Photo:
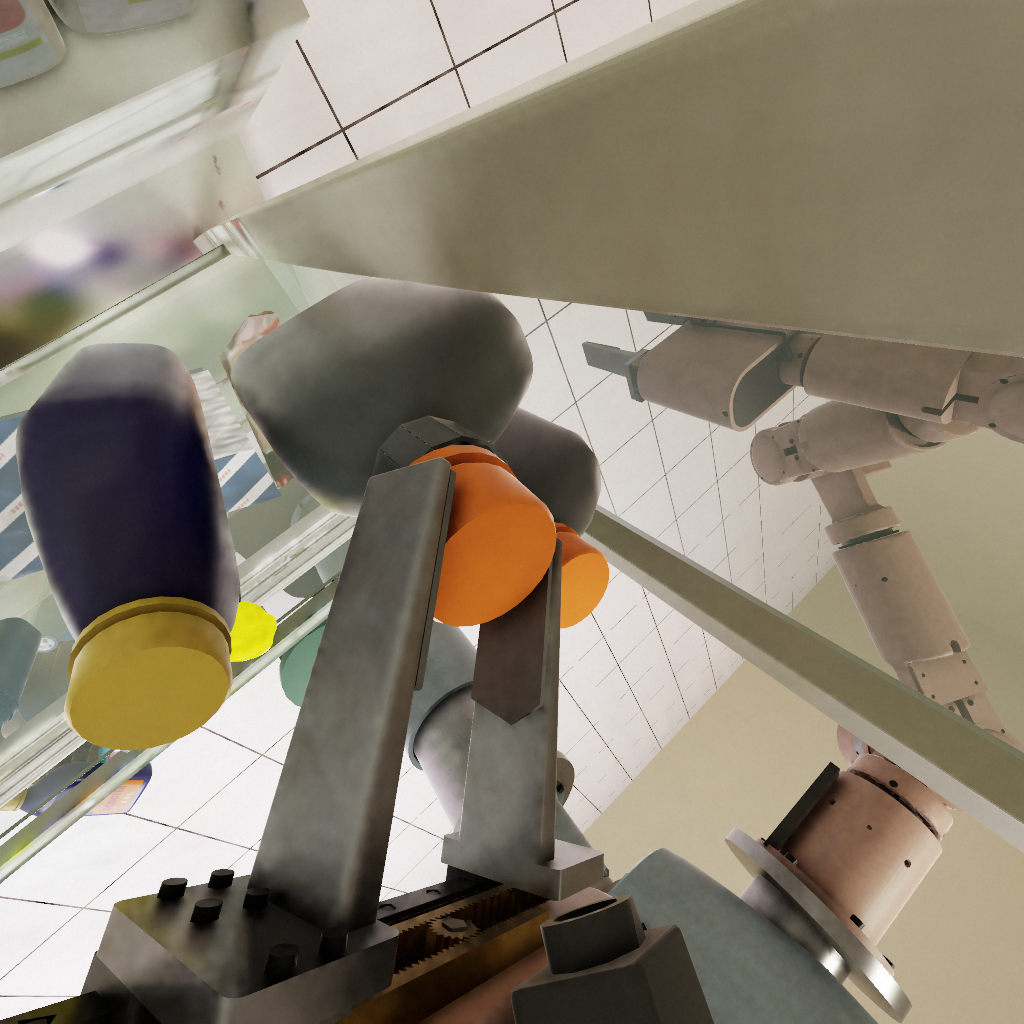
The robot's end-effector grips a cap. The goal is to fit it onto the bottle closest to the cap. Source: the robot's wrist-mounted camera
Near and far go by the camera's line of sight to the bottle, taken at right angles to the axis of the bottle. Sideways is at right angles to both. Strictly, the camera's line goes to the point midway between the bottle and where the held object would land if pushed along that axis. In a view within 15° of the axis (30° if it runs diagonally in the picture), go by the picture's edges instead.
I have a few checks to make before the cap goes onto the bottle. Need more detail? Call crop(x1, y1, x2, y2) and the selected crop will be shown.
crop(320, 350, 590, 620)
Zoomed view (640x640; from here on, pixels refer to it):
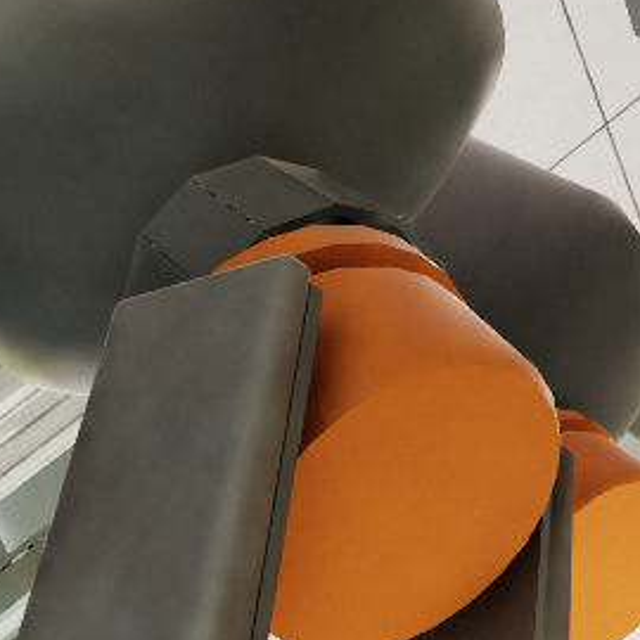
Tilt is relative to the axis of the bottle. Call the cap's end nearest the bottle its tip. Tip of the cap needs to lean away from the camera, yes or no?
Yes
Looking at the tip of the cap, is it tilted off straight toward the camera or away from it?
Toward
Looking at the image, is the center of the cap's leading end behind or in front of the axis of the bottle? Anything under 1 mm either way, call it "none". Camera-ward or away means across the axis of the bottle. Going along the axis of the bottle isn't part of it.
in front
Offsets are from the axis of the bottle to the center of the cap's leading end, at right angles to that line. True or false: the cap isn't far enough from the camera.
True
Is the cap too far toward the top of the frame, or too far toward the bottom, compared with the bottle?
Too far toward the bottom
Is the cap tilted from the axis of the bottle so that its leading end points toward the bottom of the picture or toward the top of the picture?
up
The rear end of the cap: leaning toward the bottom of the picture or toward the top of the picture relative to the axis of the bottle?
down
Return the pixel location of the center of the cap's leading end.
[304, 386]
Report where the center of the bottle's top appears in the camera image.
[329, 350]
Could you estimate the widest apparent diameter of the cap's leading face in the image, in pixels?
360
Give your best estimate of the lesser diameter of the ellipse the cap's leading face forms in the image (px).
263
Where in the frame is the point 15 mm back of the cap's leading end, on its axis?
[359, 452]
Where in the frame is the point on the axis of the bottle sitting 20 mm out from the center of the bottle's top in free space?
[405, 412]
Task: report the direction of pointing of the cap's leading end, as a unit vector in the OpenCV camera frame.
[-0.53, -0.52, 0.67]
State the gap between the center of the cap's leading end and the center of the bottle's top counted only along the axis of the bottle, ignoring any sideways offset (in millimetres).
5.2
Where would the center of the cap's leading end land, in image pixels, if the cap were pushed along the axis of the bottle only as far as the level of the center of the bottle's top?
[286, 370]
